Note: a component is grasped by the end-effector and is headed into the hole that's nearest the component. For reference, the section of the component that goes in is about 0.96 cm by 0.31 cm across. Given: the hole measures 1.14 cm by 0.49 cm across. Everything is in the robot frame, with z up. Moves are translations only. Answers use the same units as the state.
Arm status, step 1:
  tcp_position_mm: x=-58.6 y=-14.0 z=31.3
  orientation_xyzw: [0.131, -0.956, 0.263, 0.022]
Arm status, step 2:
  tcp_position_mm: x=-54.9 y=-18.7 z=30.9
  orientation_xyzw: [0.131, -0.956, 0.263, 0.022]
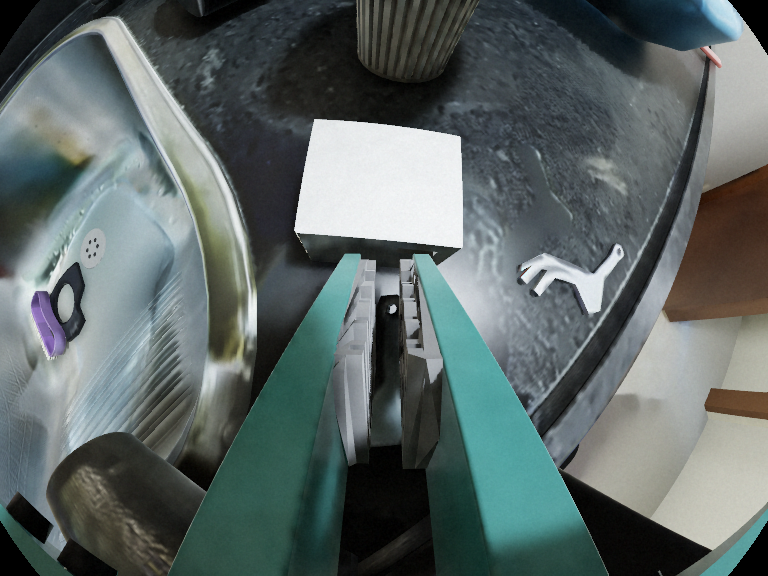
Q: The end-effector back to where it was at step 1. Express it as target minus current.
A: x=-3.7 y=4.7 z=0.4
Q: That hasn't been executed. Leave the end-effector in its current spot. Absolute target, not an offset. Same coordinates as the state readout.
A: x=-54.9 y=-18.7 z=30.9
